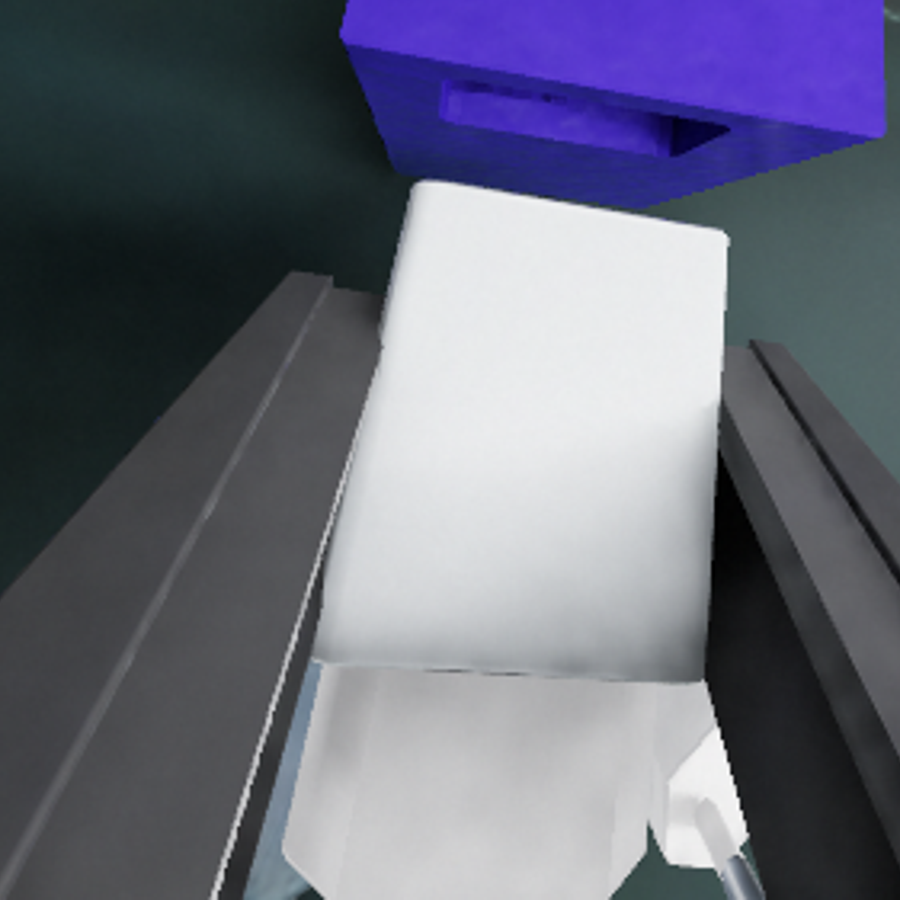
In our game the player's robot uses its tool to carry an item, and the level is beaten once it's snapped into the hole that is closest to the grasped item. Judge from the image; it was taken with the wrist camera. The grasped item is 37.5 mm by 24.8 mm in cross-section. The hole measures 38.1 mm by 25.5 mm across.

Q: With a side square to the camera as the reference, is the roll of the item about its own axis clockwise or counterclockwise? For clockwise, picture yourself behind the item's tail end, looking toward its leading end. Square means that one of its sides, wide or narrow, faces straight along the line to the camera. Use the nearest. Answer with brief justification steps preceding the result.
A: Across its leading end, its midline runs from (415,194) to (698,243)
Square to the camera, that would run from (418,199) to (704,240)
So it's rolled about 9° clockwise
Answer: clockwise

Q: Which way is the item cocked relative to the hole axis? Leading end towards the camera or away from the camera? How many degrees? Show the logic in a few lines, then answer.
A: Leading end at (562,219)
50 mm back along its center line: (490,713)
If it were straight, that would be at (501,692)
The difference has a component of 23.8 px towards the camera
At about 5.85 px/mm, that's 23.8 / 5.85 = 4.1 mm
Its tail end leans asin(4.1 / 50) = 5° that way, so its leading end points away from the camera
Answer: away, 5 degrees

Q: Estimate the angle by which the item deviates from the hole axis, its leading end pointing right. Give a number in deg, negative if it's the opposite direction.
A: 1
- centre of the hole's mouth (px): (576,123)
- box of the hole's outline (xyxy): [440, 75, 738, 158]
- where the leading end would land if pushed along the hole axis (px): (575,115)
